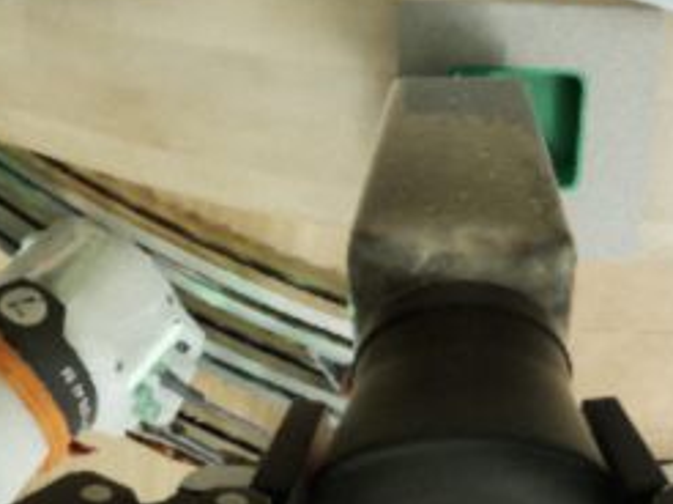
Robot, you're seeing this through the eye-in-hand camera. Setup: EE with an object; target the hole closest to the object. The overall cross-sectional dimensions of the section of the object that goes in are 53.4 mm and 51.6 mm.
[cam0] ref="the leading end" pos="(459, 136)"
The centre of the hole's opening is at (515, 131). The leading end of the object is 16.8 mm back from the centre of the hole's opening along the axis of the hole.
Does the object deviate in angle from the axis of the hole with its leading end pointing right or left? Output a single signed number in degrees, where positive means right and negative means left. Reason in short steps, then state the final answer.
Leading end at (459, 136)
50 mm back along its center line: (459, 197)
If it were straight, that would be at (438, 194)
The difference has a component of 21.0 px right
At about 3.07 px/mm, that's 21.0 / 3.07 = 6.8 mm
Its back end leans asin(6.8 / 50) = 8° that way, so its leading end points left
Answer: -8
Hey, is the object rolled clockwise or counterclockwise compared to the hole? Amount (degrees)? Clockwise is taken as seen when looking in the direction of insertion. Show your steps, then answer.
Across its leading end, its midline runs from (393, 135) to (524, 136)
Matched to the hole, that would run from (393, 134) to (524, 136)
So it's rolled about 0°
Answer: 0 deg
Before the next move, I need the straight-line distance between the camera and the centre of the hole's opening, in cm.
27.6 cm
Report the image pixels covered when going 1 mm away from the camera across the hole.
2.2
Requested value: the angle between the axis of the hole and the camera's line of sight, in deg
23 deg
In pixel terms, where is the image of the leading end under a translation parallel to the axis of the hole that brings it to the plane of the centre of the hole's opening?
(464, 120)
